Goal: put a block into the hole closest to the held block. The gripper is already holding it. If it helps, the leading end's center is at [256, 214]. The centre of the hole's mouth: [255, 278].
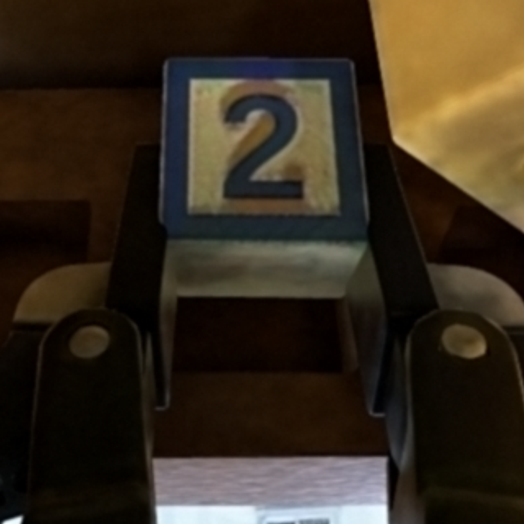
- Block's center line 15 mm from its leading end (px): [259, 182]
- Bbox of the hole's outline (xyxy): [160, 195, 358, 373]
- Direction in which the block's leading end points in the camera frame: [0.02, 0.47, 0.88]
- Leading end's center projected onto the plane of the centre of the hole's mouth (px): [255, 239]
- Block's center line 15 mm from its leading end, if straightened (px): [259, 169]
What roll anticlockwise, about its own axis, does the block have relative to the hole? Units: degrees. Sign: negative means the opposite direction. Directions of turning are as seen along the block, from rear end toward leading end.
-1
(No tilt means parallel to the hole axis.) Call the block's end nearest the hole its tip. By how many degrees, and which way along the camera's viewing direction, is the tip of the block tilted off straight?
9° away from the camera
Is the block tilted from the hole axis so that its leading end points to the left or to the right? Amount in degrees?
1 deg left
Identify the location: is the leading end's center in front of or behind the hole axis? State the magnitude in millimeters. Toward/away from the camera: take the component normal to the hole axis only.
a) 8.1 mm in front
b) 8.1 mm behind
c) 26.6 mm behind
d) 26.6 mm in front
b
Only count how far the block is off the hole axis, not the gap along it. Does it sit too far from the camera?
Yes.
